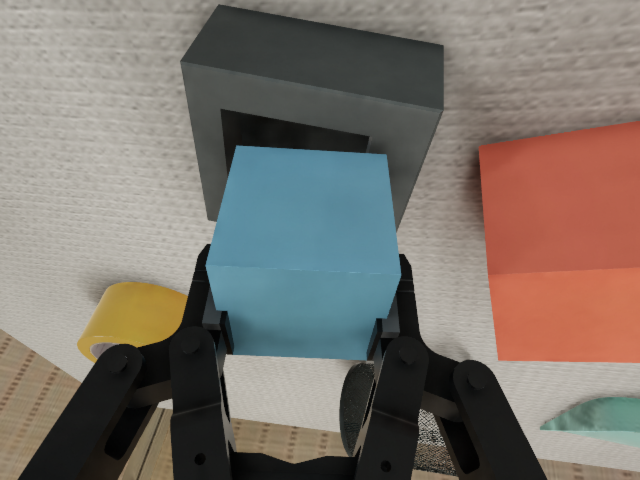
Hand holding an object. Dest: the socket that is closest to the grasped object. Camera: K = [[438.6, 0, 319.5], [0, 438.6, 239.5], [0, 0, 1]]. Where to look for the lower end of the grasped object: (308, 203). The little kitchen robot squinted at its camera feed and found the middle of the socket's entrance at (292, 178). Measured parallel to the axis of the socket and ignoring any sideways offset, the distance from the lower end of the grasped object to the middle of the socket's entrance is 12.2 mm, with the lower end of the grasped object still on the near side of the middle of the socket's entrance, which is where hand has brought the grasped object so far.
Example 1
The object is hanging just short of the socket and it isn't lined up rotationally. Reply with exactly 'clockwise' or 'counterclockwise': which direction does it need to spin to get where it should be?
clockwise
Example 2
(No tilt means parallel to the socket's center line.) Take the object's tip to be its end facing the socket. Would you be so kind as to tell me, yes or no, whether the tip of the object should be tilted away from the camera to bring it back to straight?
No
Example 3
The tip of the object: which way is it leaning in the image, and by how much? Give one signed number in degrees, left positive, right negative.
7°
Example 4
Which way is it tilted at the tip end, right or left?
left
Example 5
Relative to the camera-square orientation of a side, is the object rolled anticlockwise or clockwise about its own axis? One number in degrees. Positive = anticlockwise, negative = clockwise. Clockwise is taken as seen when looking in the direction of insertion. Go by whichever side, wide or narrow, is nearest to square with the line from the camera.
0
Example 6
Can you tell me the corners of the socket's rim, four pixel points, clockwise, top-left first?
(220, 108), (372, 136), (349, 232), (230, 209)
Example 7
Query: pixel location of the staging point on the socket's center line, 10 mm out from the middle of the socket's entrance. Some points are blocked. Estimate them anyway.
(287, 196)
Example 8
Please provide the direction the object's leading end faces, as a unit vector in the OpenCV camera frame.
[0.02, -0.76, 0.65]
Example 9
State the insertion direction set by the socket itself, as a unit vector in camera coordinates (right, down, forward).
[0.17, -0.78, 0.60]
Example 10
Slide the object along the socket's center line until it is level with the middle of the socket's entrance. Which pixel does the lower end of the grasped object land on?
(314, 181)
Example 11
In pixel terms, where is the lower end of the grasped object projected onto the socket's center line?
(285, 200)
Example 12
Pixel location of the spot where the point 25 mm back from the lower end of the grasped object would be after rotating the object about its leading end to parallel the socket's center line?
(295, 257)
